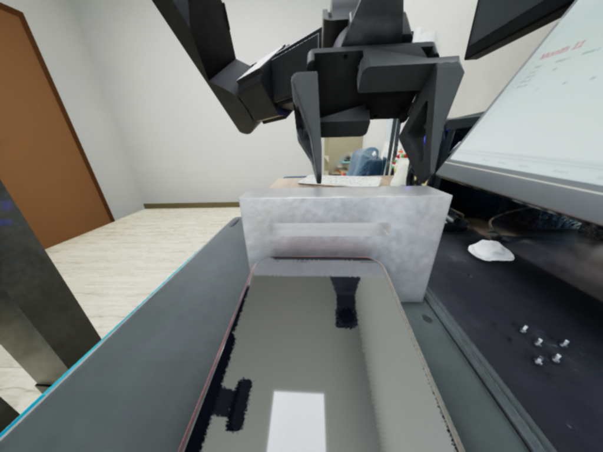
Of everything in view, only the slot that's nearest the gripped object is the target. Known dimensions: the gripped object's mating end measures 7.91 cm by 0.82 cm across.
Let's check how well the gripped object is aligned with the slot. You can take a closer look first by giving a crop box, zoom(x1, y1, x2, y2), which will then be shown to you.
zoom(140, 122, 470, 452)
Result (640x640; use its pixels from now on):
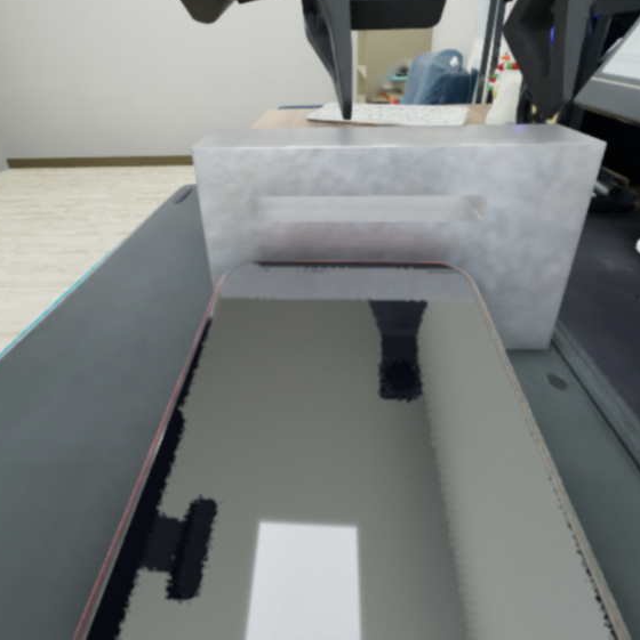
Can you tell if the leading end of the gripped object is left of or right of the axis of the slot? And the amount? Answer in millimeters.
Left, 9.0 mm
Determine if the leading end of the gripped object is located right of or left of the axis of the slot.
Left
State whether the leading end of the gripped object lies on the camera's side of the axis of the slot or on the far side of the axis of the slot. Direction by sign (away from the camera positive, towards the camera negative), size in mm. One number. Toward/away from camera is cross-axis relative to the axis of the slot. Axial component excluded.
16.0
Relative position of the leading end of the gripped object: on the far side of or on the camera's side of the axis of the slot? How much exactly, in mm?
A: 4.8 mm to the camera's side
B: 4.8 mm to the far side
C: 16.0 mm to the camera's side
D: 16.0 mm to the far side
D
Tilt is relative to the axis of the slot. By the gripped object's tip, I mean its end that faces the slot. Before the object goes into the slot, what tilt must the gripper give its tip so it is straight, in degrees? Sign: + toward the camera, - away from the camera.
-8°
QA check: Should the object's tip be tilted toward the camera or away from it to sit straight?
The tip should be tilted 8° away from the camera.
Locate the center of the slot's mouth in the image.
[364, 209]
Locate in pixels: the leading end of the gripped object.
[343, 266]
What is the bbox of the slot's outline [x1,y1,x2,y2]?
[244, 195, 489, 222]
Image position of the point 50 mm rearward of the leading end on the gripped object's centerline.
[351, 417]
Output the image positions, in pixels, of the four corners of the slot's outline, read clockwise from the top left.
[244, 196], [489, 195], [485, 221], [247, 222]
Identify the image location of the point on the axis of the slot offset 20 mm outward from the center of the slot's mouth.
[370, 237]
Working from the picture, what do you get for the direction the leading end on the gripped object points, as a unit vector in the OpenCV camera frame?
[0.04, -0.51, 0.86]
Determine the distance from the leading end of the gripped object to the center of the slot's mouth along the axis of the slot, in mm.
8.9 mm
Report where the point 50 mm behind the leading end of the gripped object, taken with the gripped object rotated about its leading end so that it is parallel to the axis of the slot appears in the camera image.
[350, 397]
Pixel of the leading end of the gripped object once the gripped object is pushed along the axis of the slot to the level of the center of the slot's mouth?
[343, 252]
